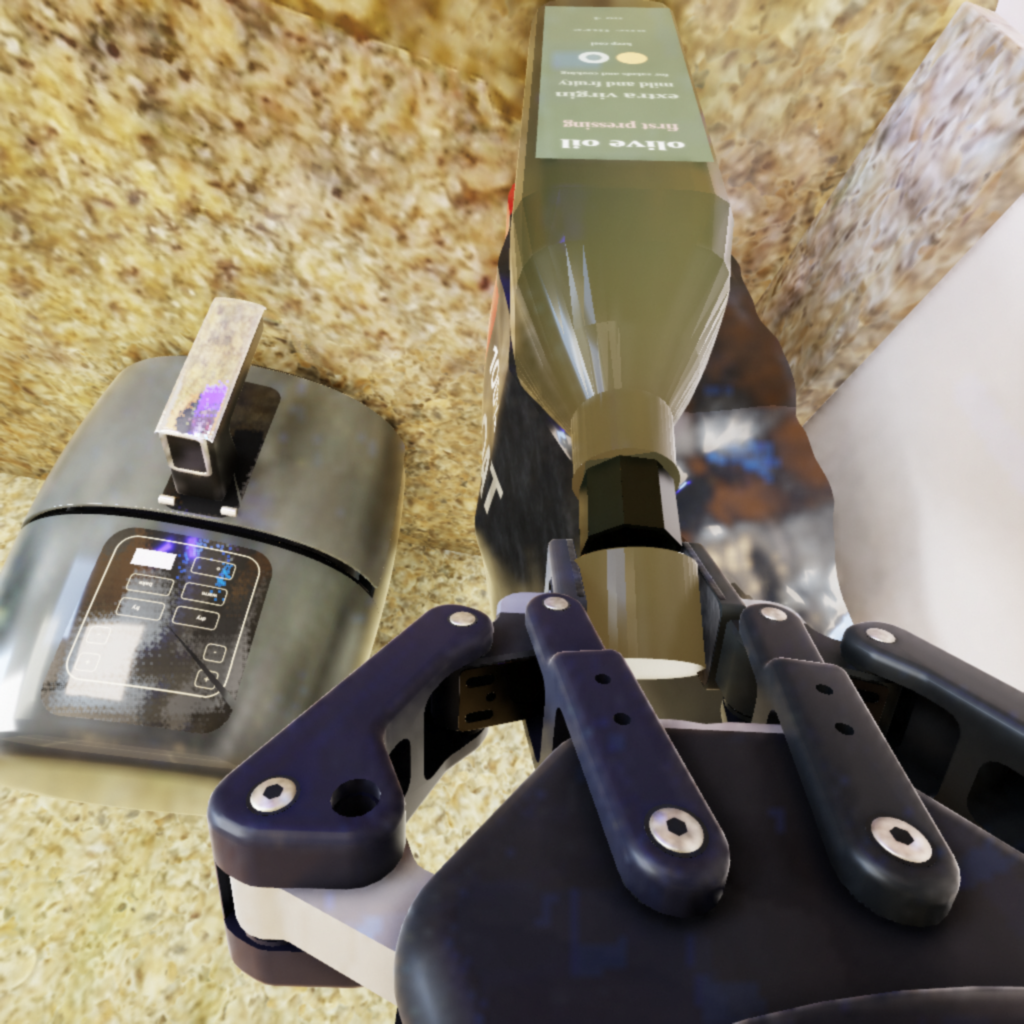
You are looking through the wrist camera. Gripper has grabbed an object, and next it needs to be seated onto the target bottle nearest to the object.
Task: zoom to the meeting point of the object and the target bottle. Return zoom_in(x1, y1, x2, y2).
zoom_in(510, 490, 740, 720)
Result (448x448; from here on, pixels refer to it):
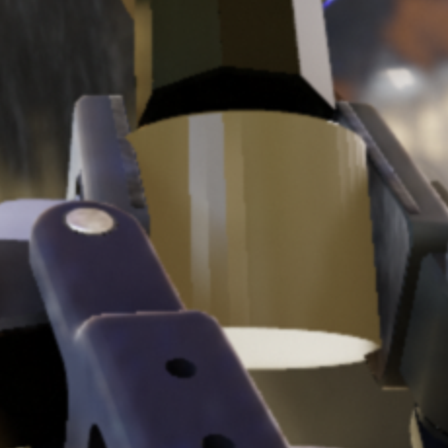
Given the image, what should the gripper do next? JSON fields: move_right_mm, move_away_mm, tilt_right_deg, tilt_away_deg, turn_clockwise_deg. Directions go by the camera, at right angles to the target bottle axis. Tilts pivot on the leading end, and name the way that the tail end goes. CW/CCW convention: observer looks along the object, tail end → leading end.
{"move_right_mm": -0.1, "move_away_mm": 3.4, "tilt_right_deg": 2, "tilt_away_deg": -12, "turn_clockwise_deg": 0}
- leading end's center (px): (237, 149)
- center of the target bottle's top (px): (234, 120)
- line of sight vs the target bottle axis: 59°
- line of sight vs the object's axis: 72°
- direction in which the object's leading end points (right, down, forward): [0.04, -0.92, 0.39]
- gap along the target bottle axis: 6.6 mm
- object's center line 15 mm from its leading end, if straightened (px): (244, 256)
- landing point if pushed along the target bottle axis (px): (234, 106)
